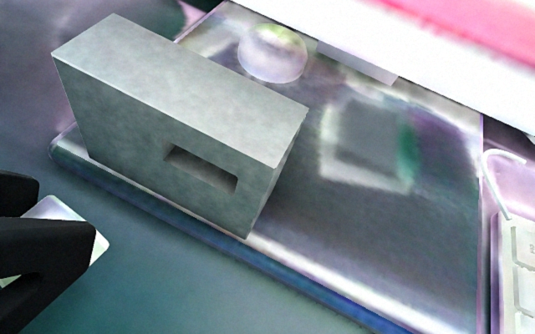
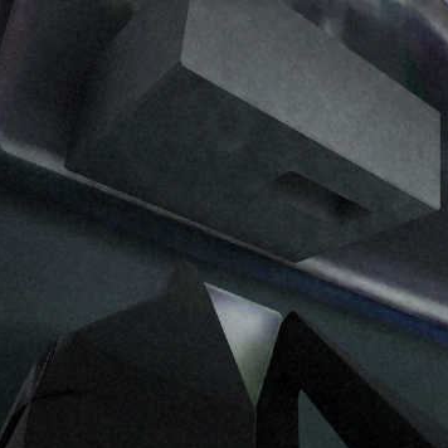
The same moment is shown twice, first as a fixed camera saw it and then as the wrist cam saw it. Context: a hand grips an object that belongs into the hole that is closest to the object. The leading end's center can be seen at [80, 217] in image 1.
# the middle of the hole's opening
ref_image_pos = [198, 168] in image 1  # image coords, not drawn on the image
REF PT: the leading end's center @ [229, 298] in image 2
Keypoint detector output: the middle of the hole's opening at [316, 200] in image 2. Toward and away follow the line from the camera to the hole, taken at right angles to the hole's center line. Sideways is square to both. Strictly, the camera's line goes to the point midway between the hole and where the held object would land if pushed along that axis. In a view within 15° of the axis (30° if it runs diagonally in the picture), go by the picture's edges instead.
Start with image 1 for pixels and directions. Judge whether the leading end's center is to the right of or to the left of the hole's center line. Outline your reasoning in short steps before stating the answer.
Leading end at [80, 217], hole at [198, 168]
Gap along the axis ≈ 31.5 mm
Pushed straight in, it lands at [146, 146]
Its miss has a component of 54.0 px left
Scale that way ≈ 3.0 px/mm
Offset = 54.0 / 3.0 = 18.0 mm
Answer: Left
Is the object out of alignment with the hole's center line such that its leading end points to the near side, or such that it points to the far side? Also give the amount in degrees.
9° to the near side
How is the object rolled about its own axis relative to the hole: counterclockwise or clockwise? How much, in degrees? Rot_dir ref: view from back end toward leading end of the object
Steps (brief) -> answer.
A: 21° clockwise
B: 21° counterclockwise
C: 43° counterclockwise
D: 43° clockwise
Across its leading end, its midline runs from [71, 208] to [88, 225]
Matched to the hole, that would run from [75, 211] to [84, 222]
So it's rolled about 21° counterclockwise
Answer: B
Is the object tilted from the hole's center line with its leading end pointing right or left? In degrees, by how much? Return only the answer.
8° right
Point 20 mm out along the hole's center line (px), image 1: [163, 214]
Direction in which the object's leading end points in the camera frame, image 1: [0.58, -0.66, 0.49]
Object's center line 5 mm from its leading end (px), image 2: [222, 318]
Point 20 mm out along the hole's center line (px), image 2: [311, 274]
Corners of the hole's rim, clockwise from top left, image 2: [256, 188], [291, 169], [374, 212], [338, 227]
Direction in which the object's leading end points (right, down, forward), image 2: [0.29, -0.89, 0.35]
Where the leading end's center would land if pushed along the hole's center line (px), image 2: [243, 173]
